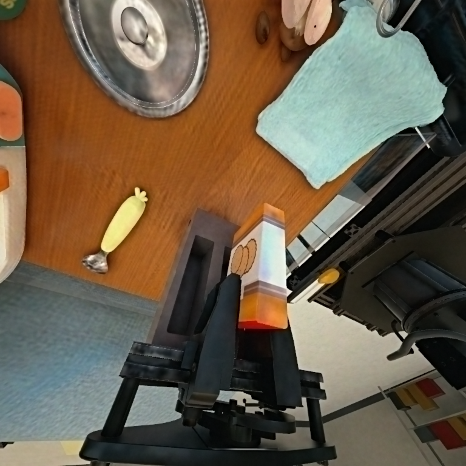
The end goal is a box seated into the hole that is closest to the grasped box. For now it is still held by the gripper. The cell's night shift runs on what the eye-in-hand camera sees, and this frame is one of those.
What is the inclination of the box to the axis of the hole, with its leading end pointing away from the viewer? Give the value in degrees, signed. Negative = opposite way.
9

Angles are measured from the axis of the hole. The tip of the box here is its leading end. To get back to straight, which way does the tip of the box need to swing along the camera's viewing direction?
Toward the camera

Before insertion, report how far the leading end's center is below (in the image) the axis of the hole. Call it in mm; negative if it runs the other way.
-4.3

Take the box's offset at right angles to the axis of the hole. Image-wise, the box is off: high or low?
High

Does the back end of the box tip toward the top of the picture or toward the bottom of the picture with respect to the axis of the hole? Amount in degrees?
Down, 4°

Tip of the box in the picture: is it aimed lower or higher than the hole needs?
higher

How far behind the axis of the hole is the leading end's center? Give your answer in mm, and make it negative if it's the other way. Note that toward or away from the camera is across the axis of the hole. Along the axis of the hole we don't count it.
7.1

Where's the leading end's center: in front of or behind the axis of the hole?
Behind
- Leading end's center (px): (236, 274)
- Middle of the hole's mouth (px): (230, 286)
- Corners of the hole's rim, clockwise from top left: (224, 245), (241, 252), (237, 344), (212, 340)
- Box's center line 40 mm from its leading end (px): (265, 257)
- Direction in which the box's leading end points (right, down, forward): [-0.41, 0.46, 0.78]
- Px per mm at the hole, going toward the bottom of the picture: 1.3
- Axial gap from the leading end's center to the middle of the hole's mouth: 6.6 mm
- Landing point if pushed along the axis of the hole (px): (232, 277)
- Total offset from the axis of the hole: 8.3 mm
